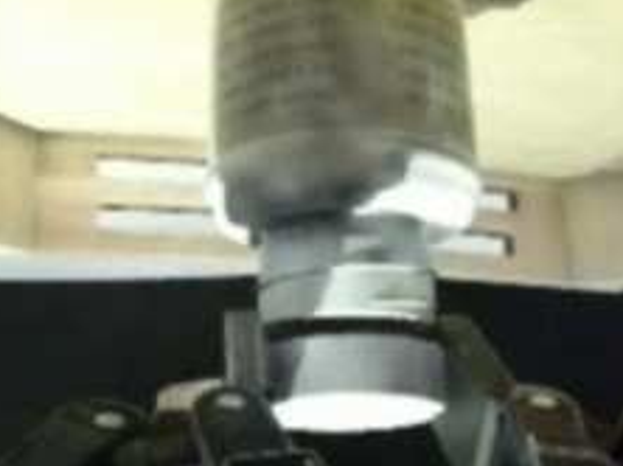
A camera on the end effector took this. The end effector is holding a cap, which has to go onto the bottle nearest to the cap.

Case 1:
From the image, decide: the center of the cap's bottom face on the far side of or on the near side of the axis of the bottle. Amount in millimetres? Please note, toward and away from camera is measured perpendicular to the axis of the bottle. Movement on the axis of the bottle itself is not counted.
Hard to tell from this view: probably between 1 mm to the far side and 18 mm to the far side. I'd look again from closer, or from another side.

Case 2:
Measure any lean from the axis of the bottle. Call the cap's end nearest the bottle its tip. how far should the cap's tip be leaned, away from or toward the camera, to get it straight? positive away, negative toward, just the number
-8°

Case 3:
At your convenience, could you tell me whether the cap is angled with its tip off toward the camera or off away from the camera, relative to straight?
Away

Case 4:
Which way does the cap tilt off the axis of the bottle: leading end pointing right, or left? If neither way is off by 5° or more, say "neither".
neither

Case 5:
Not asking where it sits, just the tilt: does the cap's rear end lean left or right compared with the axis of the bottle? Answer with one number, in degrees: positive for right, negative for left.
1

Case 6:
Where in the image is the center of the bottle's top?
[347, 327]

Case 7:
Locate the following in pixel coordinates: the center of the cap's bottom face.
[347, 359]

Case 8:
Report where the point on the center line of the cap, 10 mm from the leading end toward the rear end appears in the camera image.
[348, 408]

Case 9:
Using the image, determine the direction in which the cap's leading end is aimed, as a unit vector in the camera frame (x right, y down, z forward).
[0.01, -0.98, 0.22]

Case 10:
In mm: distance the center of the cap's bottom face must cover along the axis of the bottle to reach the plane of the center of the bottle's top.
6 mm

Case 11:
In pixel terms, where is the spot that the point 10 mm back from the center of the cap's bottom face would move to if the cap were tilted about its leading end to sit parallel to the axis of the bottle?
[347, 409]

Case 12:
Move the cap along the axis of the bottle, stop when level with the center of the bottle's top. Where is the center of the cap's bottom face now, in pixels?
[346, 331]
